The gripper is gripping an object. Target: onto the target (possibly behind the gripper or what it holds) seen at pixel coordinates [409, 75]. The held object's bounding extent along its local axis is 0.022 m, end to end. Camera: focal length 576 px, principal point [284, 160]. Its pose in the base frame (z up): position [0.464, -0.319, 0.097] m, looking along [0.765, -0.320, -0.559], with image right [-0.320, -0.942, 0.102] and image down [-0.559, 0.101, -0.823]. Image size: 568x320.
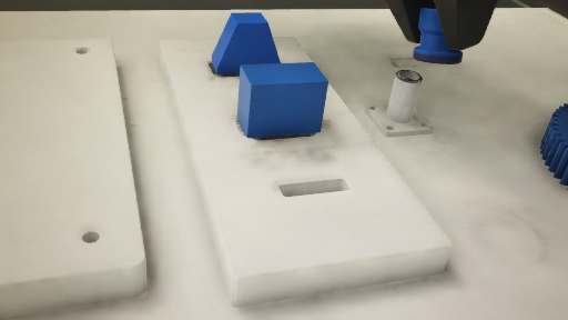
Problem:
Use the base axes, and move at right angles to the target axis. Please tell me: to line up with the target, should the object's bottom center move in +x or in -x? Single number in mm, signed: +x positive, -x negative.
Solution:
5

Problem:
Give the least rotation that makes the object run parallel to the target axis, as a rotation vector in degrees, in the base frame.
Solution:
[-3, -16, 0]

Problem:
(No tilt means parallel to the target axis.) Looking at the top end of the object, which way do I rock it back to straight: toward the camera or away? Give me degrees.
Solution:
Toward the camera, 14°

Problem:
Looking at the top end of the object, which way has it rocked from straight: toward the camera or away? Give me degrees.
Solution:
Away from the camera, 14°

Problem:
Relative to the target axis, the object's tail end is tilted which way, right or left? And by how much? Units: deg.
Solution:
Left, 7°

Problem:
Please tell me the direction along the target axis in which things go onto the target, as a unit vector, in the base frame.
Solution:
[0.00, 0.00, -1.00]

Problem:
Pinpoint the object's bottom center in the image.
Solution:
[436, 60]

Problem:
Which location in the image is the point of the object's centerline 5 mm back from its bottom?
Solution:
[439, 43]

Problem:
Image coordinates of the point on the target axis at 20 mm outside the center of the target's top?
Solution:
[424, 12]

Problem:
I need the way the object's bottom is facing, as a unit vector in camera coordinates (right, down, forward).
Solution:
[-0.06, 0.95, 0.31]

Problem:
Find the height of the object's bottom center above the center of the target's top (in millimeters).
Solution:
7 mm

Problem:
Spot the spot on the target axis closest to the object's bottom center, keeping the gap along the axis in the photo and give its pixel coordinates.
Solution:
[414, 54]

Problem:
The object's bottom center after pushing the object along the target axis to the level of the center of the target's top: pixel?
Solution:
[431, 81]

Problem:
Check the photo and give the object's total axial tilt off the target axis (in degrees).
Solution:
16°
